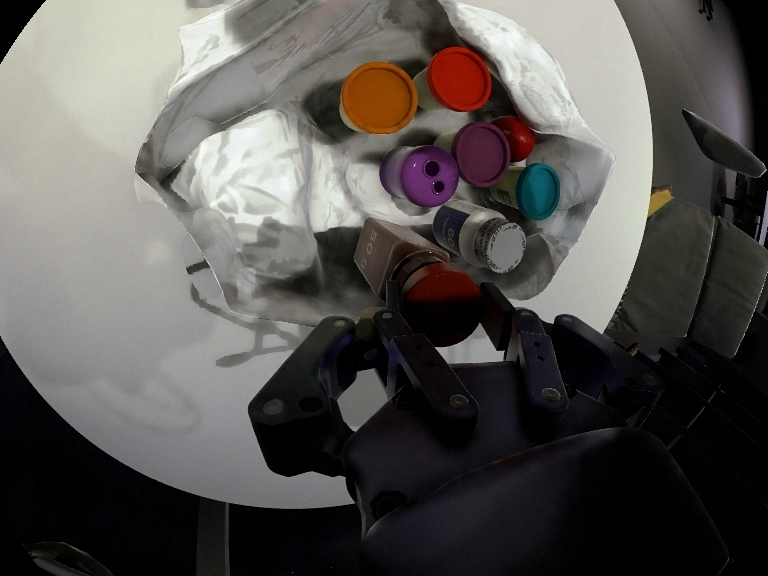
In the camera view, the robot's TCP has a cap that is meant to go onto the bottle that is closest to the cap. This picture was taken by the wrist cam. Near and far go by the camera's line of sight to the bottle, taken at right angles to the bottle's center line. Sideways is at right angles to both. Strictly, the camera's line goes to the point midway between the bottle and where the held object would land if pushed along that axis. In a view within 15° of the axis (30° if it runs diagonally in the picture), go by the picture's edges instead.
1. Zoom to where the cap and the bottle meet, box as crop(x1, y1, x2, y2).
crop(350, 220, 490, 360)
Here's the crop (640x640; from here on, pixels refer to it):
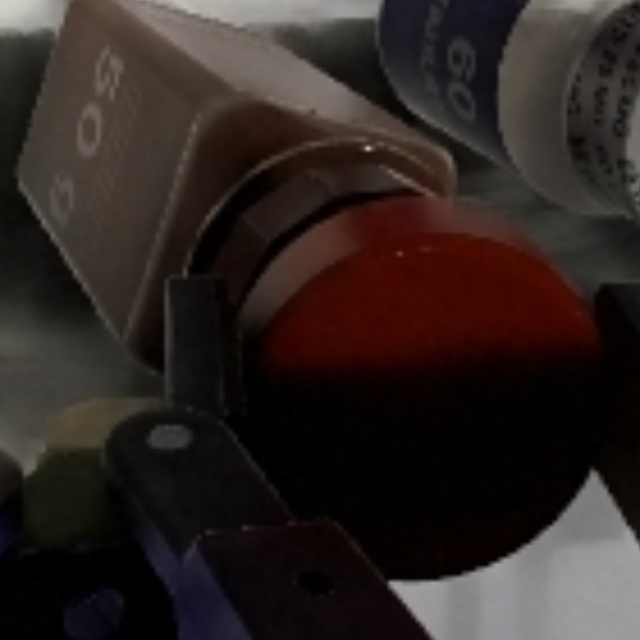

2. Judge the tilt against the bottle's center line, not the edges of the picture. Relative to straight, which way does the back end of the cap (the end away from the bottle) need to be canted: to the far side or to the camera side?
Far side

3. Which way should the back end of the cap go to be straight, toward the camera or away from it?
Away from the camera, by 14°.

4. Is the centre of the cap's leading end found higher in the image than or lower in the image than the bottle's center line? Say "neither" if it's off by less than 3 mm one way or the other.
neither

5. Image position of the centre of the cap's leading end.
(407, 371)

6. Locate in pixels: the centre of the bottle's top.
(368, 329)

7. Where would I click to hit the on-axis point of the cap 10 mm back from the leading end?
(422, 405)

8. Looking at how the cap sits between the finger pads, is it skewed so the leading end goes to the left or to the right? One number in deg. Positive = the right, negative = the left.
0

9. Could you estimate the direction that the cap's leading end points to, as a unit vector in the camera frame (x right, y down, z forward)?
[0.00, -0.35, 0.94]

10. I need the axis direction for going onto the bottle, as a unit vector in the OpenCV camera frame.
[-0.29, -0.39, 0.88]

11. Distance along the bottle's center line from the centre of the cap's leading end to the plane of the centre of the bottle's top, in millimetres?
11.4 mm

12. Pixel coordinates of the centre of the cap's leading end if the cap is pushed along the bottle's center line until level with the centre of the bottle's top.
(368, 333)
